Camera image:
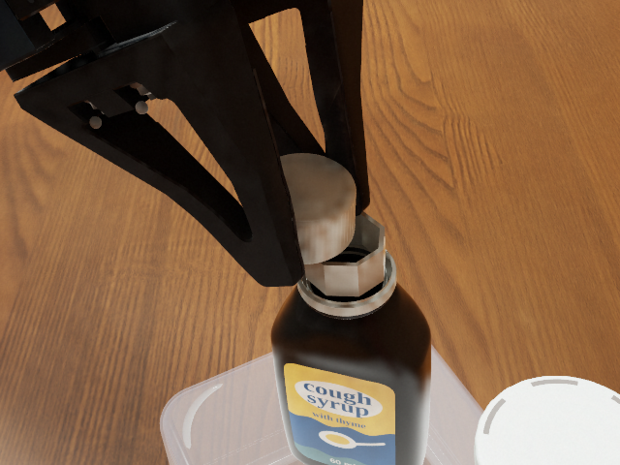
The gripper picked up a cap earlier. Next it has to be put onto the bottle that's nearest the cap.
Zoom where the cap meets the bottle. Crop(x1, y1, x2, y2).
crop(120, 30, 410, 320)
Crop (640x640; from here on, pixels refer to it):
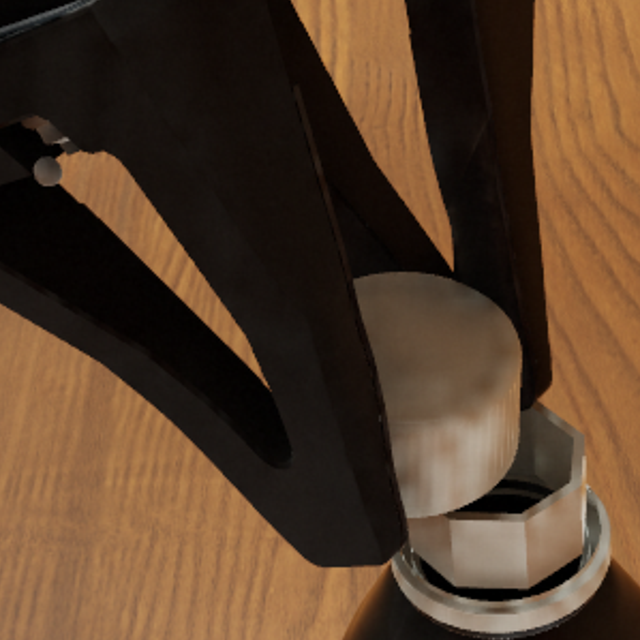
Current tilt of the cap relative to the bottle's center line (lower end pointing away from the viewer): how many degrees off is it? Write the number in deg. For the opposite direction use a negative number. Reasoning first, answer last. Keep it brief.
If it were straight, the cap would be seen about 48° from end-on
It's seen about 45° from end-on
Its top leans 48 - 45 = 3° toward the viewer, so its lower end points away from the viewer
Final answer: 3
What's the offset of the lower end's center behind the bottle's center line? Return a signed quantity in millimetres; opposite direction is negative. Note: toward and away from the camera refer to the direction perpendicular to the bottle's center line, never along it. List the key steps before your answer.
Lower end at (402, 433), bottle at (494, 458)
Gap along the axis ≈ 3.9 mm
Pushed straight on, it lands at (405, 455)
Its miss has a component of 10.4 px away from the viewer
Scale that way ≈ 5.27 px/mm
Offset = 10.4 / 5.27 = 2.0 mm
Final answer: 2.0
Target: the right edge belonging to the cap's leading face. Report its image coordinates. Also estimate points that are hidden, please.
(518, 430)
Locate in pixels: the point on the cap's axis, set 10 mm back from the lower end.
(403, 377)
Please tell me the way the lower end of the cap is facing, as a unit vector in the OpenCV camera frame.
[-0.02, 0.70, 0.71]
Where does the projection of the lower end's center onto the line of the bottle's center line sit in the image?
(493, 436)
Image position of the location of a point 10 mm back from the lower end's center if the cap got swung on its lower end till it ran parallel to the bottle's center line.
(396, 374)
